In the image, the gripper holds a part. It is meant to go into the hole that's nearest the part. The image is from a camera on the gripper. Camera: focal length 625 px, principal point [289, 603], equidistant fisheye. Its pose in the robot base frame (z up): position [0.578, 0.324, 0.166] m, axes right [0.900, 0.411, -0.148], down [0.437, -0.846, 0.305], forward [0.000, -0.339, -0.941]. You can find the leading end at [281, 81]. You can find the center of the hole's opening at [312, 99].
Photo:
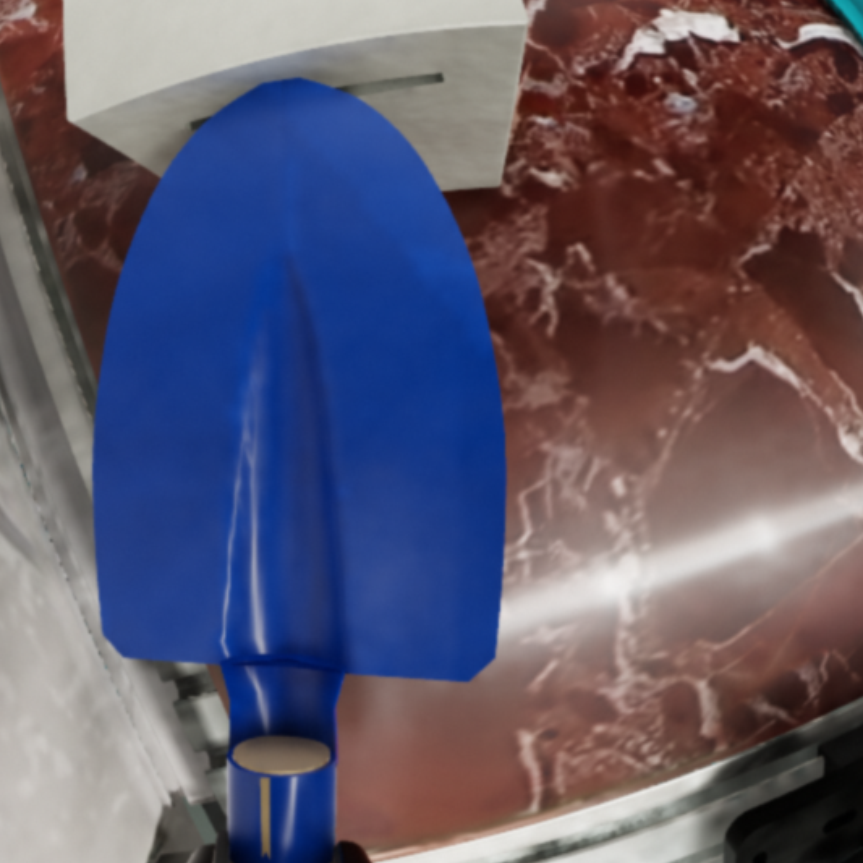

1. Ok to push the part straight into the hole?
No. Tilt the part's back end 6° right and 7° to the far side, pivoting on its leading end. Move the part 4.5 mm right and 8.8 mm to the far side. Then slide it straight in.
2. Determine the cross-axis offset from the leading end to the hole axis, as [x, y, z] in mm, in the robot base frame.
[3.3, 2.1, -9.1]
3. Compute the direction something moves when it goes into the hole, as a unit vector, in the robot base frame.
[-0.53, 0.85, 0.00]
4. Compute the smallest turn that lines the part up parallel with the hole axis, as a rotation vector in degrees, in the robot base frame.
[6, 4, 6]
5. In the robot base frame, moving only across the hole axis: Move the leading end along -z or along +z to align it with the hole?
-z
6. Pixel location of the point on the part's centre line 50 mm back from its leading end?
[282, 364]
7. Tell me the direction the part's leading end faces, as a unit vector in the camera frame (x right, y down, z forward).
[0.00, -0.98, -0.18]
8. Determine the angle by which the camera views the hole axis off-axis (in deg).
61°
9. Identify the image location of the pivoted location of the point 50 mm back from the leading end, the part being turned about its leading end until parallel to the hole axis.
[322, 367]
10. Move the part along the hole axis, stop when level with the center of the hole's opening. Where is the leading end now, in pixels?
[281, 79]
